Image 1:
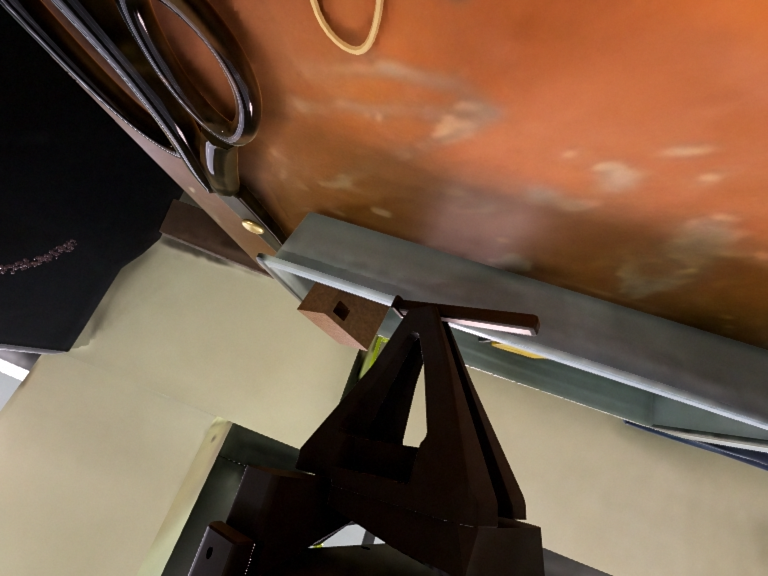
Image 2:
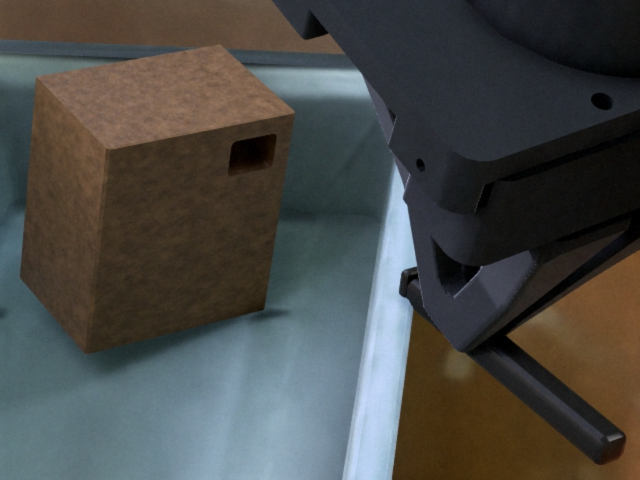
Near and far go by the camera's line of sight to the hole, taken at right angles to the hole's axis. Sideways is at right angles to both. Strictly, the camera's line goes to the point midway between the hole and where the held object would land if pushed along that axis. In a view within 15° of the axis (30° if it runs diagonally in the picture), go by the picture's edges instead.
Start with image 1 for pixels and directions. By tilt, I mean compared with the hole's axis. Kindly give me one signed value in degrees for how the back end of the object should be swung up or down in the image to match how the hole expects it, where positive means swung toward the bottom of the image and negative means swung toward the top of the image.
-2.0°

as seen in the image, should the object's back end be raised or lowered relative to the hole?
it should be raised.

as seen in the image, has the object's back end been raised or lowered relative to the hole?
it's been lowered.

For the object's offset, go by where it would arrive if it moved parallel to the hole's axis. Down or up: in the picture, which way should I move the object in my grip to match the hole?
down

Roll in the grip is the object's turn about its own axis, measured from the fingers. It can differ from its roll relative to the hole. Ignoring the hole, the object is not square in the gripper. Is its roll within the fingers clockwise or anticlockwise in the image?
Clockwise

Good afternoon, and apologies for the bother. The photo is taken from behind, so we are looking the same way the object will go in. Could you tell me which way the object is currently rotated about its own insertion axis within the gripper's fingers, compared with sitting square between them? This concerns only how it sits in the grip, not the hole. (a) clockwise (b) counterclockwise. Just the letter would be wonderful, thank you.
a

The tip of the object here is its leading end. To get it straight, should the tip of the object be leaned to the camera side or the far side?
Lean it 1.9° to the camera side.

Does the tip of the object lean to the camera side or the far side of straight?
It leans to the far side, by 1.9°.

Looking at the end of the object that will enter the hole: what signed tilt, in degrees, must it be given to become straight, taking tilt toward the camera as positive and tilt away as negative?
1.9°

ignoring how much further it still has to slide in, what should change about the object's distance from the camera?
make it farther
